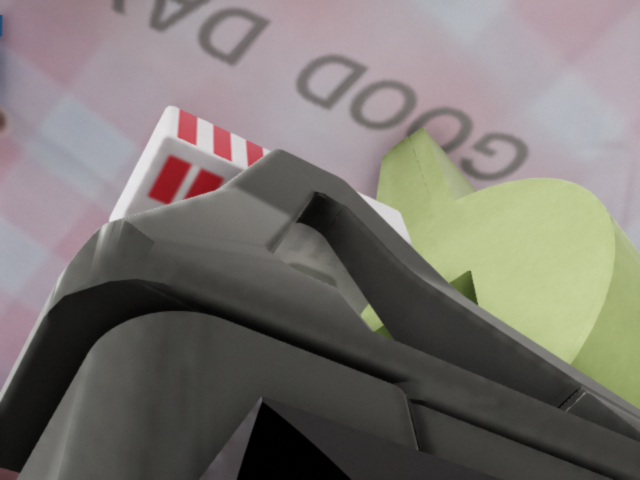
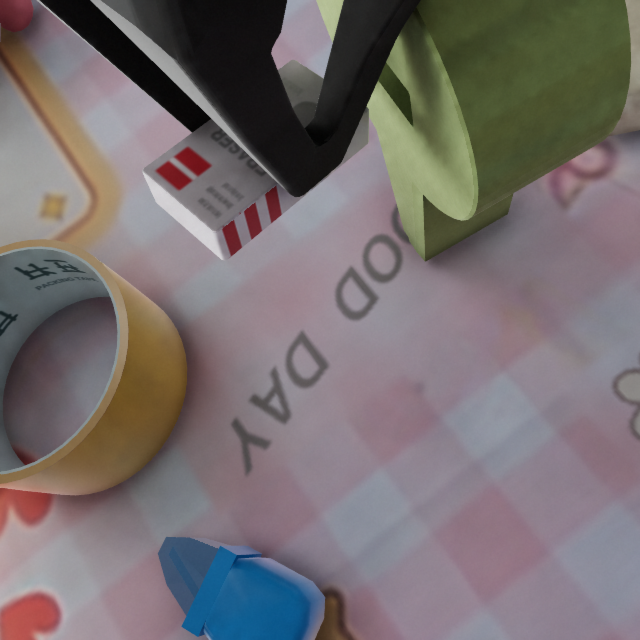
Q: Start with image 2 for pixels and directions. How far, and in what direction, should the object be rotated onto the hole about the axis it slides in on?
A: 2.3 degrees clockwise
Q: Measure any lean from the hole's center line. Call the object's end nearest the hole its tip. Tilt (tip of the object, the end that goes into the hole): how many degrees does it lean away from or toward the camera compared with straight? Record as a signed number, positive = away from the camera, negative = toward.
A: 21.0°
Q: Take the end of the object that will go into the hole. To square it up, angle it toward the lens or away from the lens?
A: Toward the lens
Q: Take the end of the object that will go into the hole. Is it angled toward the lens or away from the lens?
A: Away from the lens
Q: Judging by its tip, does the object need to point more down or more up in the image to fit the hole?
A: down
